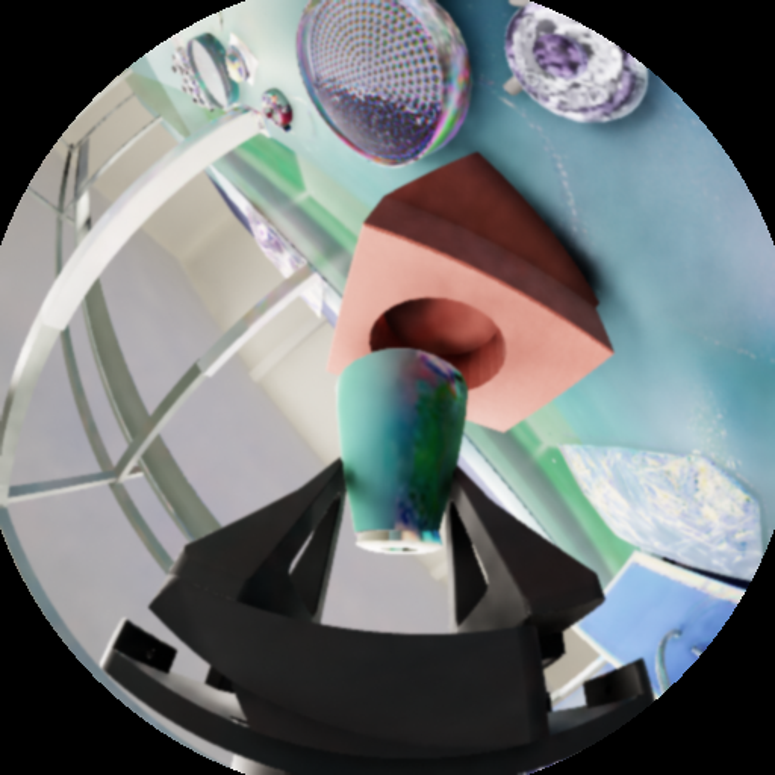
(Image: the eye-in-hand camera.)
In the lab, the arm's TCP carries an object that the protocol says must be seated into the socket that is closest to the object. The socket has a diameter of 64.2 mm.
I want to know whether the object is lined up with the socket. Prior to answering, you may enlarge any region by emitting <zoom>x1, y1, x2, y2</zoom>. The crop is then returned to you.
<zoom>180, 180, 560, 560</zoom>
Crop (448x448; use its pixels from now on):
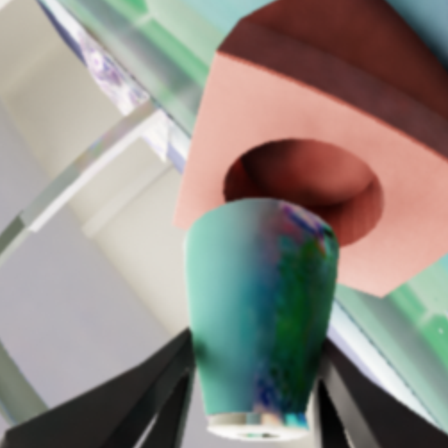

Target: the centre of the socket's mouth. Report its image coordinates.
(302, 204)

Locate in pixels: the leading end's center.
(261, 249)

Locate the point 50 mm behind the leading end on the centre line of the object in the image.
(256, 367)

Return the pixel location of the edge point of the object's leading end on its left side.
(189, 244)

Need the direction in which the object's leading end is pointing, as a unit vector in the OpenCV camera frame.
[0.06, -0.77, 0.64]

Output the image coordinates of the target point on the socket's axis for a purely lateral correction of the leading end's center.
(299, 231)

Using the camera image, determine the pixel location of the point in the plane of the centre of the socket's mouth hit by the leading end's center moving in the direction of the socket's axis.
(266, 223)

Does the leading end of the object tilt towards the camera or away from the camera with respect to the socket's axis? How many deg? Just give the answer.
away, 5 deg

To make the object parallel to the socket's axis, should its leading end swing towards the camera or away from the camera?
towards

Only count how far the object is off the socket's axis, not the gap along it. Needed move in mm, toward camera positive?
15.9 mm

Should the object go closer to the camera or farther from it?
Closer

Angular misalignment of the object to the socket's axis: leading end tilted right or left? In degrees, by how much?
left, 8 deg
